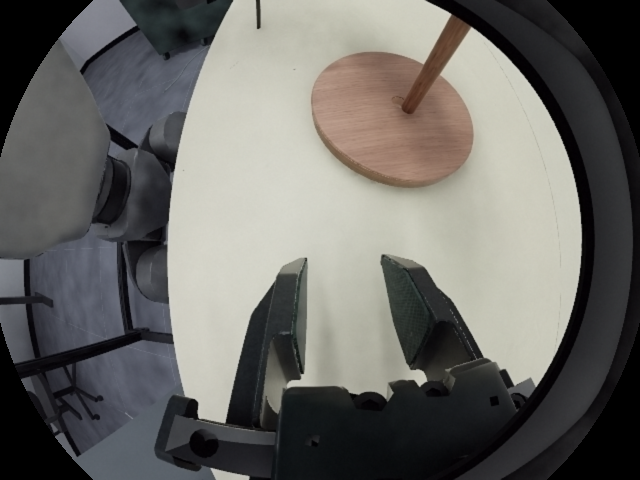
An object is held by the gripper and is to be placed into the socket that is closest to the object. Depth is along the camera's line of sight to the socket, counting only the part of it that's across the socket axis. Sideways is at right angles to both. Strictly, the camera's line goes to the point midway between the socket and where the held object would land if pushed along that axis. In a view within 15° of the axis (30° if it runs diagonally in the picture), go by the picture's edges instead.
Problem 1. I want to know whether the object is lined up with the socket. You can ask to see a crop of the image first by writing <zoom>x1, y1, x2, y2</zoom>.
<zoom>350, 50, 450, 150</zoom>
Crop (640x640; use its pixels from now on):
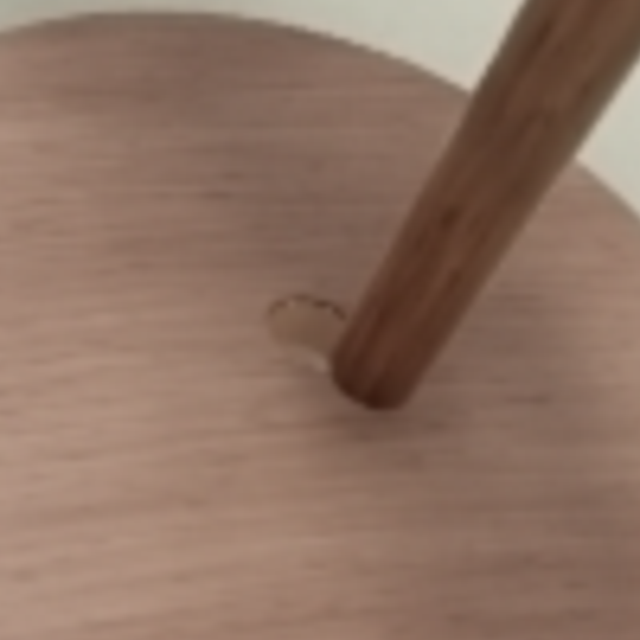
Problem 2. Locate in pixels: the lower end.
(370, 375)
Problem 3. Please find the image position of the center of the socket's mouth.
(316, 332)
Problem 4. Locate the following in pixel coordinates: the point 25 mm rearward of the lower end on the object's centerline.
(439, 262)
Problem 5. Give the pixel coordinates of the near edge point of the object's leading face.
(356, 406)
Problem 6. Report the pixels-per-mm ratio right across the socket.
7.8
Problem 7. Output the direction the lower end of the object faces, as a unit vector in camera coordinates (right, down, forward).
[0.01, 0.03, 1.00]
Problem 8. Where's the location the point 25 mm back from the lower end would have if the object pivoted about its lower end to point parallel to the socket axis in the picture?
(432, 249)
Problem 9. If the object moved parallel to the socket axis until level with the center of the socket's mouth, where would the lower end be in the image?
(367, 382)
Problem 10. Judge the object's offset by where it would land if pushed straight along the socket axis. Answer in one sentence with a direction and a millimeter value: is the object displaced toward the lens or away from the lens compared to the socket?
It is displaced 4.5 mm toward the lens.
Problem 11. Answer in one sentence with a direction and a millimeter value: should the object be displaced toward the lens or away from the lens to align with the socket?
It should be displaced 4.5 mm away from the lens.
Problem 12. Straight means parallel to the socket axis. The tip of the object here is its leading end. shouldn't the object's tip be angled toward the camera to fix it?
yes
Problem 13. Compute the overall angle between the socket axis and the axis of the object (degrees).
5
